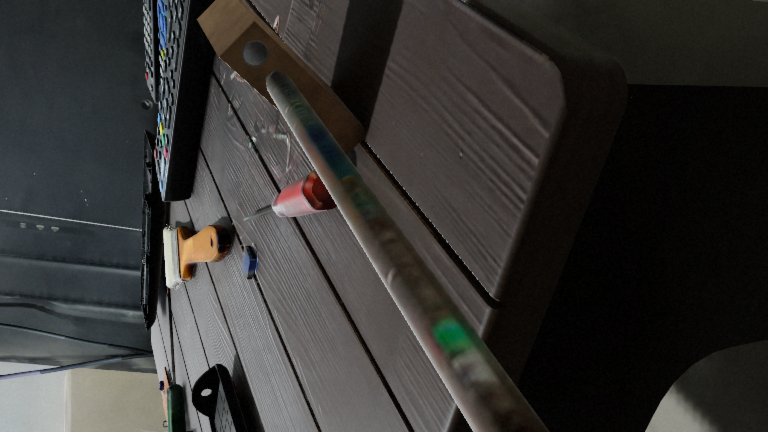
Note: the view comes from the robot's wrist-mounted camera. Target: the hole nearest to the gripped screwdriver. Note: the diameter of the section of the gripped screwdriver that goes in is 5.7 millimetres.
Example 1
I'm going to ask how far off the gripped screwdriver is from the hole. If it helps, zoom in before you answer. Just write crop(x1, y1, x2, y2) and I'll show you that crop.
crop(170, 0, 340, 170)
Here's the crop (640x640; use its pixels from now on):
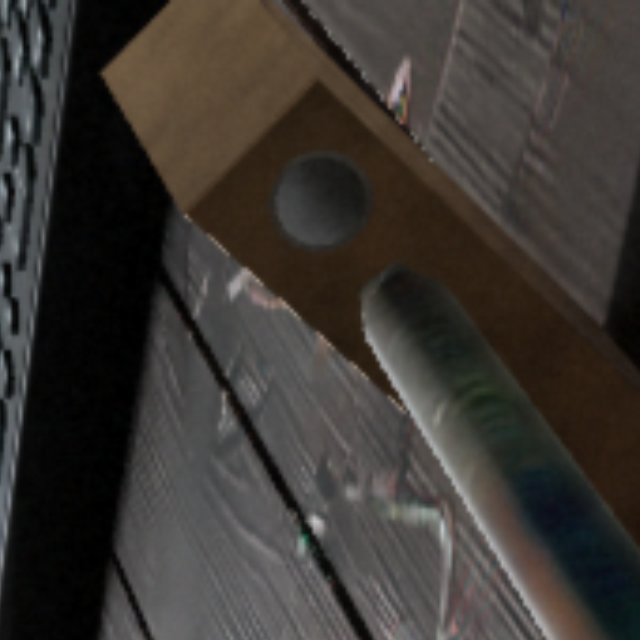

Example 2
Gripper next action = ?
Tilt the gripped screwdriver's rear end 4 deg to the right and 7 deg toward the bottom of the picture, pivoting on its leading end. Shift the gripped screwdriver 4.0 mm to the right and 8.4 mm toward the bottom of the picture. Then slide it straight in.

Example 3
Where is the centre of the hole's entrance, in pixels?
(321, 201)

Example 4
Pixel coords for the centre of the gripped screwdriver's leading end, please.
(382, 277)

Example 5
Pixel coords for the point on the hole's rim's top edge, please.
(317, 157)

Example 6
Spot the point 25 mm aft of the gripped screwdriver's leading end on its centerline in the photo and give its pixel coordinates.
(461, 396)

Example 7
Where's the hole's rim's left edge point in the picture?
(275, 208)

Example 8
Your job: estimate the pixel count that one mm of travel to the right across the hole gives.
13.5

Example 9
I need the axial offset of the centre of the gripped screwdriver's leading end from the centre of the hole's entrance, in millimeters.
35.0 mm

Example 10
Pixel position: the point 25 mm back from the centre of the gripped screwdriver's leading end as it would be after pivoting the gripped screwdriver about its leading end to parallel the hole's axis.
(500, 445)

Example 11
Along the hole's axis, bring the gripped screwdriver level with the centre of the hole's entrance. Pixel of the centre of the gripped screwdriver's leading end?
(255, 96)
